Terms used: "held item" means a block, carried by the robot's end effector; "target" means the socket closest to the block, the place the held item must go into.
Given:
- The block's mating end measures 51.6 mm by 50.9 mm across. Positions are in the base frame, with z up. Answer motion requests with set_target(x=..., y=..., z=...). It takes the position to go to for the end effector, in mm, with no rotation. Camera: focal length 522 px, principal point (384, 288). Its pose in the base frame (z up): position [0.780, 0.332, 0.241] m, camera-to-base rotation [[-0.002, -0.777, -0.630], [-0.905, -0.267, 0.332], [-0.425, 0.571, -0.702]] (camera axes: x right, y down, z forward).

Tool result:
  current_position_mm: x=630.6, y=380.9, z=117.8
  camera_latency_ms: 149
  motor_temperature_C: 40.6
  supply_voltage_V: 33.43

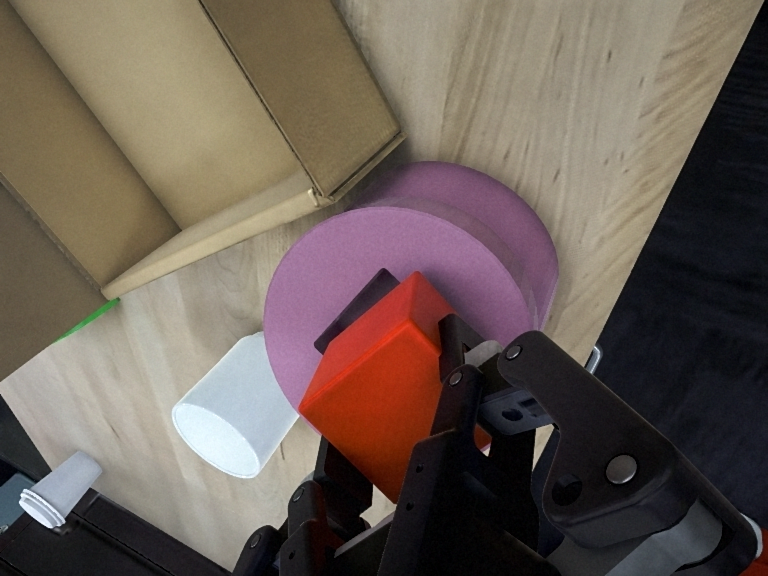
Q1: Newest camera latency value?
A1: 149 ms

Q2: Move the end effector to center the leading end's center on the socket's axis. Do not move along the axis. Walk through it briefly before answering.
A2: Now at x=630.6, y=380.9, z=117.8
Move by x=-5.2, y=11.6, z=3.4
x: 630.6 - 5.2 = 625.4
y: 380.9 + 11.6 = 392.5
z: 117.8 + 3.4 = 121.2
So: set_target(x=625.4, y=392.5, z=121.2)
